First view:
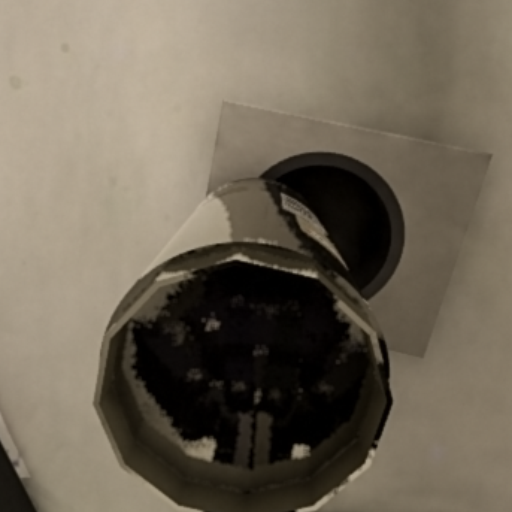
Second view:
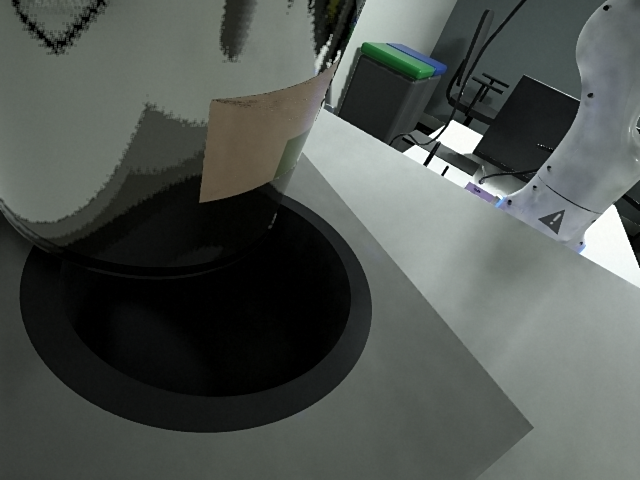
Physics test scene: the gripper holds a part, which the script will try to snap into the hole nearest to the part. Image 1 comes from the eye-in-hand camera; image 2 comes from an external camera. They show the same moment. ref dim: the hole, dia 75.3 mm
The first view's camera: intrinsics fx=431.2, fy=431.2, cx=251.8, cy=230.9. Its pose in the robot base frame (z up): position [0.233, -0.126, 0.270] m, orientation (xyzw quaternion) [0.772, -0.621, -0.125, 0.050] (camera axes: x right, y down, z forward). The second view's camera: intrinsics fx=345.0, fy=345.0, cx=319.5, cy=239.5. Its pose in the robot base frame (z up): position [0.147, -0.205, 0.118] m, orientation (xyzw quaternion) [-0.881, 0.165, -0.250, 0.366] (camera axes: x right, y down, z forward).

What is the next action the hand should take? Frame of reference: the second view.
Tilt the part's back end 3° left and 5° away from the camera, pivoting on its leading end. Shift the part 21.1 mm right and 25.8 mm toward the camera. Then guide it straight in.
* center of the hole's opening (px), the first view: (317, 236)
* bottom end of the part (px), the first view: (254, 247)
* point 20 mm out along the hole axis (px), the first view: (318, 246)
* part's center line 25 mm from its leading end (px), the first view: (253, 262)
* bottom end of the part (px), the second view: (158, 179)
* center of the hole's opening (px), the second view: (226, 262)
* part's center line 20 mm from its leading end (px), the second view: (163, 120)
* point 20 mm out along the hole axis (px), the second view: (238, 206)
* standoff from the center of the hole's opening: 6.6 mm
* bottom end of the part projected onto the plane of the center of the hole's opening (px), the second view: (157, 197)
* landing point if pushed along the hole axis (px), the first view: (256, 244)
